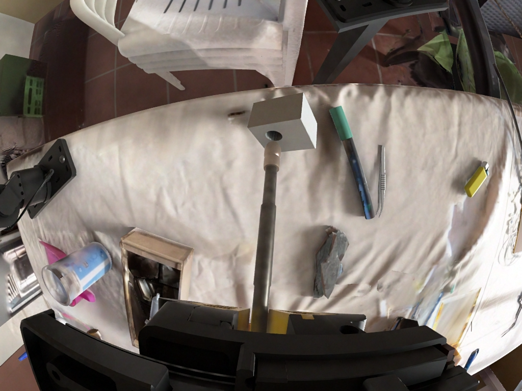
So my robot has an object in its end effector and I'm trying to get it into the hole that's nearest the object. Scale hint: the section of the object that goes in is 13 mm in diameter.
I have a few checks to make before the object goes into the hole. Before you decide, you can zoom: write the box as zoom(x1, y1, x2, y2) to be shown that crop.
zoom(220, 110, 320, 210)
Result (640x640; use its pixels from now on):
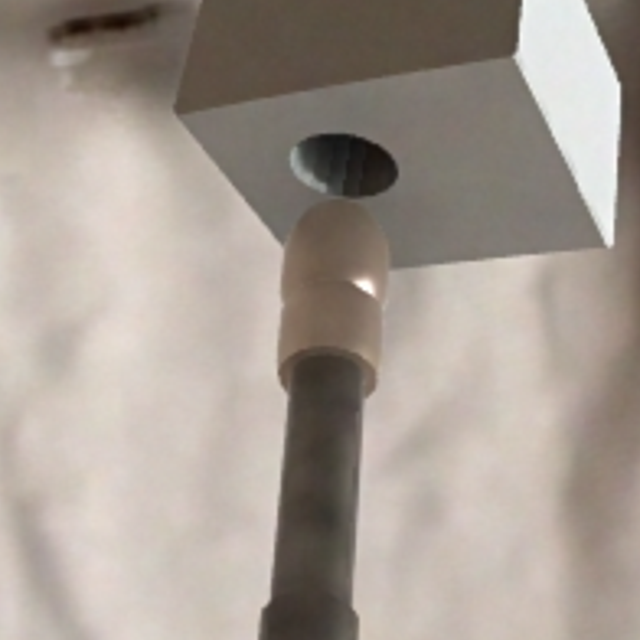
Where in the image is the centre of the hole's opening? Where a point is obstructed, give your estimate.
x=344, y=166
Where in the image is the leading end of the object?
x=338, y=221
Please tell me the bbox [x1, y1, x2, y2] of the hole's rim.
[290, 133, 398, 197]
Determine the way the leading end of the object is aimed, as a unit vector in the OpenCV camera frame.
[0.08, -0.84, 0.53]
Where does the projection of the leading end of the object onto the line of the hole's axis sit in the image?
x=336, y=207
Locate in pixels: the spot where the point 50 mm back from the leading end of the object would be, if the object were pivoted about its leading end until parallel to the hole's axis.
x=275, y=588
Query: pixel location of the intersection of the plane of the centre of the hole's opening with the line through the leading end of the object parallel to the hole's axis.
x=345, y=180
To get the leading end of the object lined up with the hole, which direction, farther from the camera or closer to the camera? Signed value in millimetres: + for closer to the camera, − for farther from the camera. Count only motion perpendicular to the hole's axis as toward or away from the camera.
2.9
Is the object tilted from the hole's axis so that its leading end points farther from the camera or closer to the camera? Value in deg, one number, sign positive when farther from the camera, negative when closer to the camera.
11
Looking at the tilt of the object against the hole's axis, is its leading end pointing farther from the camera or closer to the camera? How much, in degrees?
Farther, 11°
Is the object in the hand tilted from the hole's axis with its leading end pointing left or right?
Left
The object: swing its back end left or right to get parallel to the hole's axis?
Left
